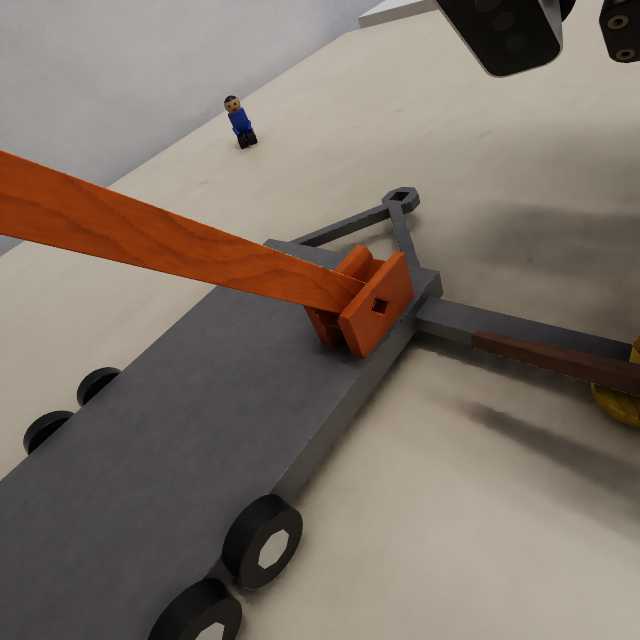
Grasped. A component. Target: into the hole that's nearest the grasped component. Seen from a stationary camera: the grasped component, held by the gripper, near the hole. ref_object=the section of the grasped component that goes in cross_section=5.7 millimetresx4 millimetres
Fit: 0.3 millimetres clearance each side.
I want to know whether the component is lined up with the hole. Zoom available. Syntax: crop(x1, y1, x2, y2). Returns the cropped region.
crop(290, 190, 640, 540)
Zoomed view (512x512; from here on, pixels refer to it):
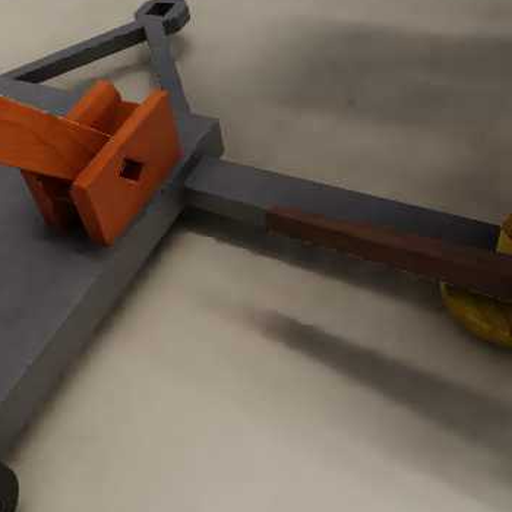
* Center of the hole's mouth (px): (133, 170)
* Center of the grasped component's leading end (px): (270, 217)
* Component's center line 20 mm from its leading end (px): (381, 245)
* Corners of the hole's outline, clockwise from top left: (126, 156), (145, 162), (139, 182), (120, 177)
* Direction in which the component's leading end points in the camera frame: [-0.67, -0.20, 0.71]
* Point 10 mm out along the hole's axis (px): (172, 180)
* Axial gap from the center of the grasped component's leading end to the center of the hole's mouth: 32.0 mm
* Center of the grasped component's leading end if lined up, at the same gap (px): (271, 208)
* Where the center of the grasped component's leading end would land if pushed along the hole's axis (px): (132, 177)
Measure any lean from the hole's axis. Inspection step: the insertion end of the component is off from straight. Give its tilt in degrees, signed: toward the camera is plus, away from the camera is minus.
-7°
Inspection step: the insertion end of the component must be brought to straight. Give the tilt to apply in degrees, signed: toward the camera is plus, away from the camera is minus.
7°
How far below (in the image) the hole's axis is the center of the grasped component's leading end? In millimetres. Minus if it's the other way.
1.6
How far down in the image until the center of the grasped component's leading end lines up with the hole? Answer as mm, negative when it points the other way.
-1.6
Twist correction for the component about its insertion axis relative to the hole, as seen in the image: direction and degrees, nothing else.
clockwise 23°
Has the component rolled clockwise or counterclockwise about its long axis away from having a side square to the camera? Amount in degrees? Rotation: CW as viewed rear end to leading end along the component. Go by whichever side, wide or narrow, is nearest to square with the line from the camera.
22 deg counterclockwise
